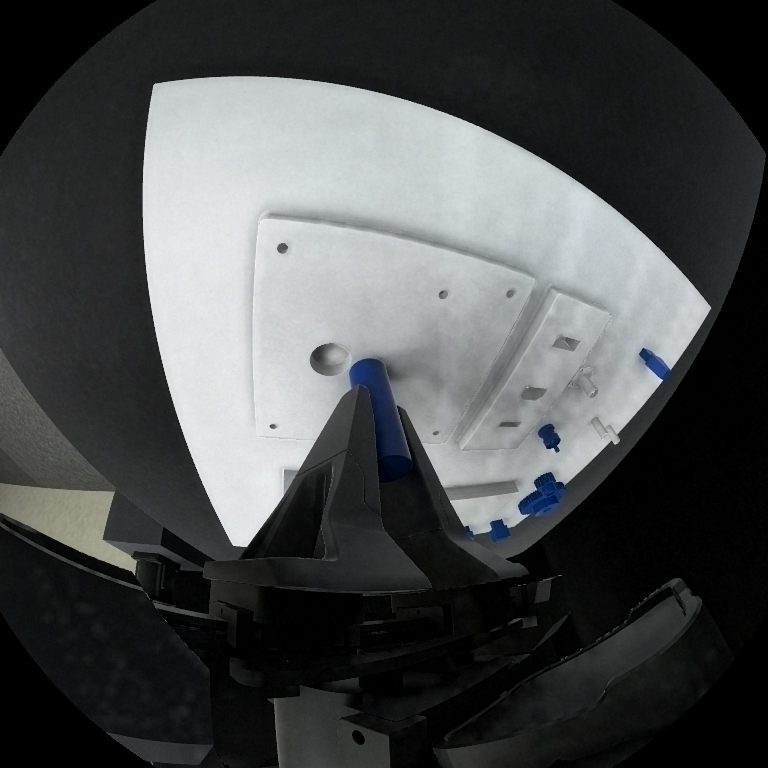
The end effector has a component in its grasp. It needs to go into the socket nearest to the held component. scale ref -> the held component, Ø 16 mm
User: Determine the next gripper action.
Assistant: Shift the component 15 mm to the left and 7 mm nearer to the camera. Then guide it straight in.
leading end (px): [367, 372]
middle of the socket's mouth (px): [330, 360]
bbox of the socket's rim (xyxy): [310, 343, 350, 376]
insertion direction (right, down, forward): [-0.16, -0.68, 0.72]
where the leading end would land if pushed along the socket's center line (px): [366, 368]
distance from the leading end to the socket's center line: 16 mm
